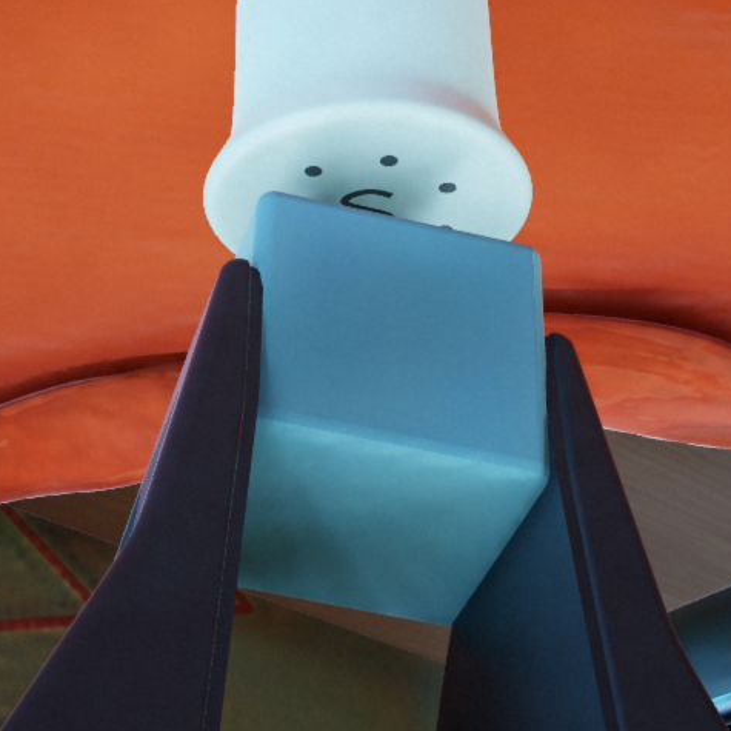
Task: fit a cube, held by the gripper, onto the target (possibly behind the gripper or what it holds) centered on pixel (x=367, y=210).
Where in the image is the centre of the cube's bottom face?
(364, 297)
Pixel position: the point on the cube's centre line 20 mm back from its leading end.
(358, 501)
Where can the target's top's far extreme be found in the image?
(369, 297)
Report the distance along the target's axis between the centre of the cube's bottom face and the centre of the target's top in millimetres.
10.2 mm
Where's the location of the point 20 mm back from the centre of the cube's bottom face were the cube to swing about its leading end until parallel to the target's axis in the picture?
(369, 517)
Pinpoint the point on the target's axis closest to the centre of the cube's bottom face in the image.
(370, 310)
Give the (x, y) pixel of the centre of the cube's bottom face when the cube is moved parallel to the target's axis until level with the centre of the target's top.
(362, 197)
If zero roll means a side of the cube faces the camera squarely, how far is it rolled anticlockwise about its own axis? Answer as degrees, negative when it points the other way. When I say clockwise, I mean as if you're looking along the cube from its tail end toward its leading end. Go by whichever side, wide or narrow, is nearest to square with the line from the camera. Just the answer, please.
-15
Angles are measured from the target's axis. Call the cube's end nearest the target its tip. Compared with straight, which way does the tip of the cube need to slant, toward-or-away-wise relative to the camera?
Toward the camera
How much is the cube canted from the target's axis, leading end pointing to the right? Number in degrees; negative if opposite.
2
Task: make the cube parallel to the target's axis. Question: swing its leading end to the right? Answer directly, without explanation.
No
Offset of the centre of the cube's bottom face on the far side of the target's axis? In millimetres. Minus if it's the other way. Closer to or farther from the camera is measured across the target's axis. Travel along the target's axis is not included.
-2.1
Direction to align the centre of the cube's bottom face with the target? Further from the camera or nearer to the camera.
Further
